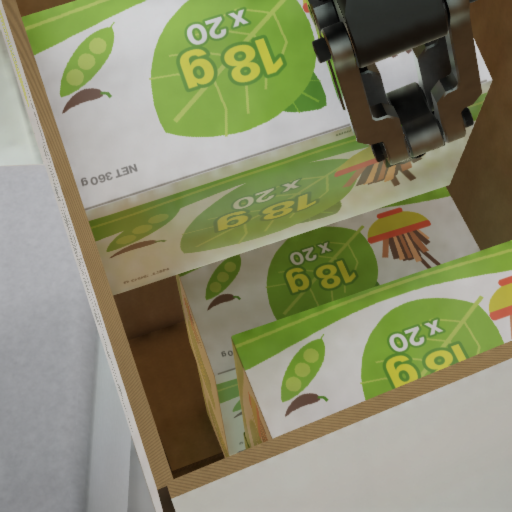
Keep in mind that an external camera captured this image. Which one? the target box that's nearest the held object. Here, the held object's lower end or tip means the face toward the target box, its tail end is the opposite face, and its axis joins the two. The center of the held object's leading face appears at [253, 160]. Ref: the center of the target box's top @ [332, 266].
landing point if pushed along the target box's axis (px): [263, 284]
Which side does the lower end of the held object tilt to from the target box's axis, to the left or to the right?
left
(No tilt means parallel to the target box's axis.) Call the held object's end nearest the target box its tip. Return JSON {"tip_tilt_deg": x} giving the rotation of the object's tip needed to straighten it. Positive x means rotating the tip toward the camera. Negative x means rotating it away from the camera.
{"tip_tilt_deg": 15}
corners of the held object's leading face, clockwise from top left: [61, 135], [385, 33], [450, 185], [112, 297]
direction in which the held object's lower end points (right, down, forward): [0.02, 0.30, 0.95]
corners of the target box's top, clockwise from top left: [169, 250], [437, 168], [500, 284], [214, 375]
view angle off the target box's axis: 33°
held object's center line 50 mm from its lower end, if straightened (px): [246, 74]
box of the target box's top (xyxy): [169, 168, 500, 375]
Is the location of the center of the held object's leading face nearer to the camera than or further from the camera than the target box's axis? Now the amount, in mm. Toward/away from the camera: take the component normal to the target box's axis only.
nearer, 9 mm
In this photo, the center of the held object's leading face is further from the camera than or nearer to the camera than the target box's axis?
nearer
